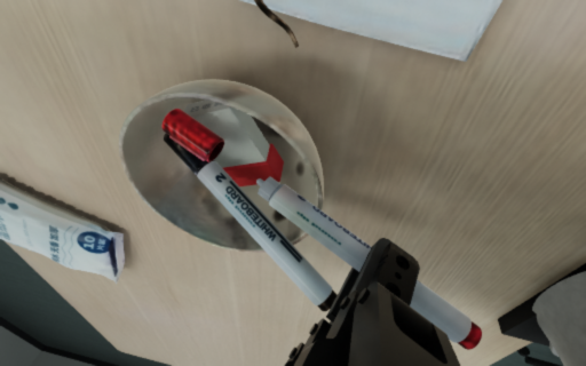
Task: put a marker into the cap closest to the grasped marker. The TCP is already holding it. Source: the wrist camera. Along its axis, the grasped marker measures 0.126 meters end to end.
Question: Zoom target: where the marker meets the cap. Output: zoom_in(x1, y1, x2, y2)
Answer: zoom_in(180, 100, 330, 250)
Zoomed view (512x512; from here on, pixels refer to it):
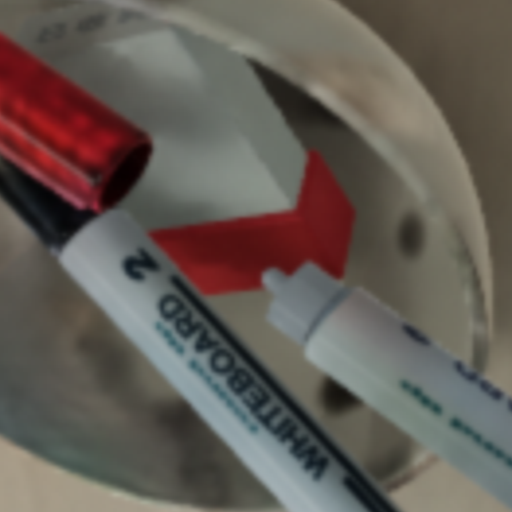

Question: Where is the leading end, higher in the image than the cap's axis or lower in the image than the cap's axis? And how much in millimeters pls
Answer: 0 mm

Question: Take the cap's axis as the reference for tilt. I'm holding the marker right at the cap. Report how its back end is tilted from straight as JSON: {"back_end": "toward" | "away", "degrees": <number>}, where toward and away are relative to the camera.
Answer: {"back_end": "toward", "degrees": 7}

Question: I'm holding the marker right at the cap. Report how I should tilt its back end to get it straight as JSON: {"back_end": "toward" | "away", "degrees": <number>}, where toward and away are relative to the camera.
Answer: {"back_end": "away", "degrees": 7}
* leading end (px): (264, 273)
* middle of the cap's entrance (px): (126, 175)
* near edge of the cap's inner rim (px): (115, 167)
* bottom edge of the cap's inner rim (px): (102, 208)
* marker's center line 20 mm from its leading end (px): (367, 348)
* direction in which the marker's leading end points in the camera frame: [-0.80, -0.58, 0.17]
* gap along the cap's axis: 27 mm
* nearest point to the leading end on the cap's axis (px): (266, 271)
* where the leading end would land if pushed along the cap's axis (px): (124, 176)
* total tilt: 8°
